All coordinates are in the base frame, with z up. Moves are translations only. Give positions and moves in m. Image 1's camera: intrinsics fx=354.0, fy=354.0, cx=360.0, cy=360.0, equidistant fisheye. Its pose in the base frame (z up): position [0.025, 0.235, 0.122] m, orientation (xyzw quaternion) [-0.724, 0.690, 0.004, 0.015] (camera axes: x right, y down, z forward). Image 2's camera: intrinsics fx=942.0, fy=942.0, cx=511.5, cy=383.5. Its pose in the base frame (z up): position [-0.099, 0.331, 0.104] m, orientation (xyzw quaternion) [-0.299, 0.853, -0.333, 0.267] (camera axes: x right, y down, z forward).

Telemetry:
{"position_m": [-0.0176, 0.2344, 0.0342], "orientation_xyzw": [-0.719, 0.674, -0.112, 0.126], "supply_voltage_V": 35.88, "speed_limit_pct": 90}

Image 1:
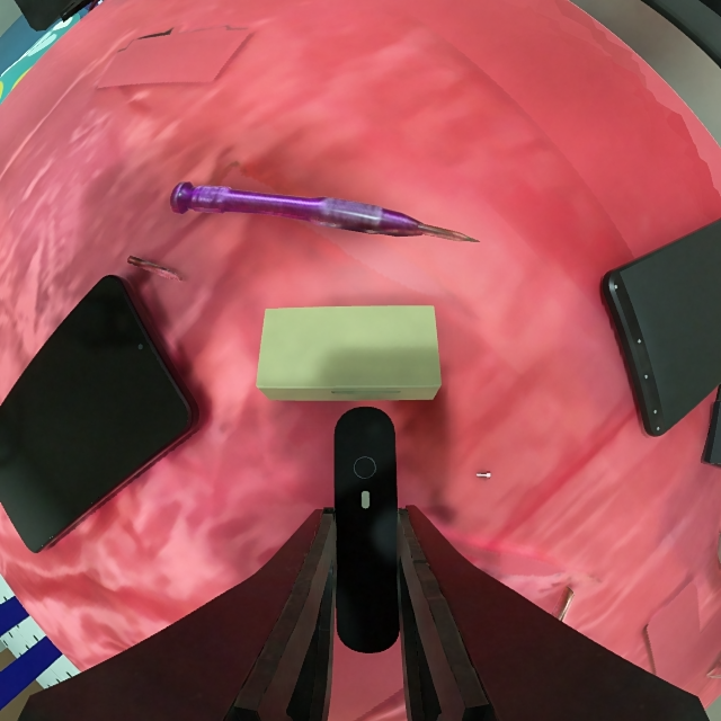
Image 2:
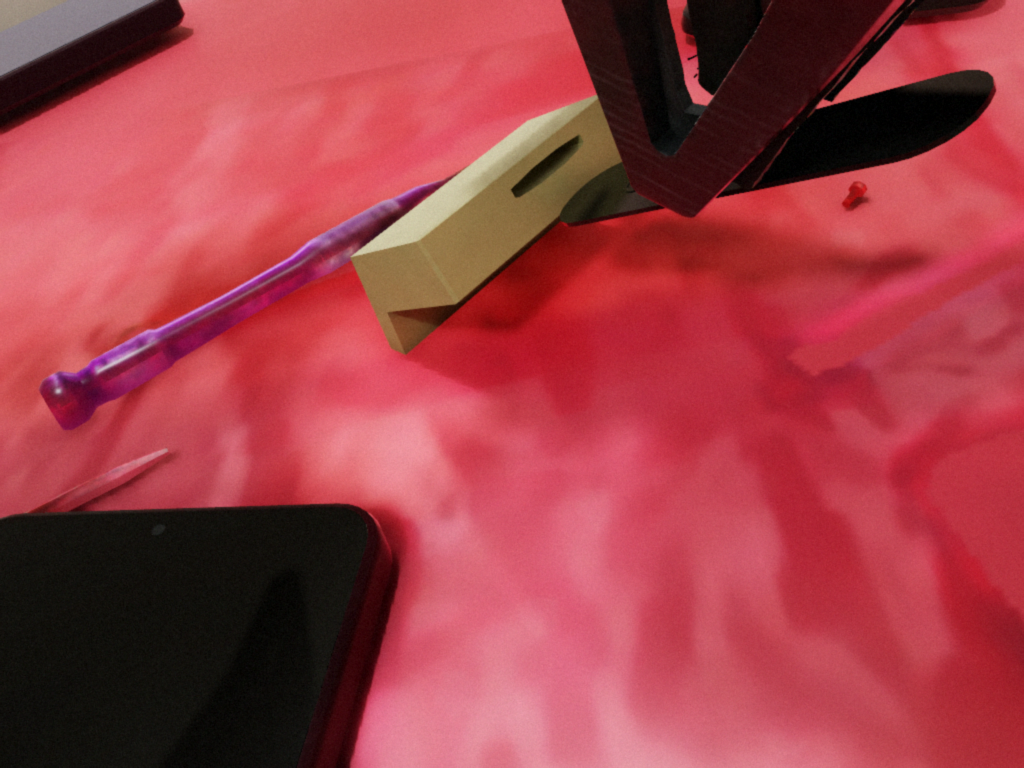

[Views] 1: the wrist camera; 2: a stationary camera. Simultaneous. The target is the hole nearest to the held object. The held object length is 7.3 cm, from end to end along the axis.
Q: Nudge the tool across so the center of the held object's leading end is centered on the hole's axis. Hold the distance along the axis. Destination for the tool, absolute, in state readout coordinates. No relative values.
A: [-0.0150, 0.2338, 0.0406]

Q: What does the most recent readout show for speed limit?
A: 90%
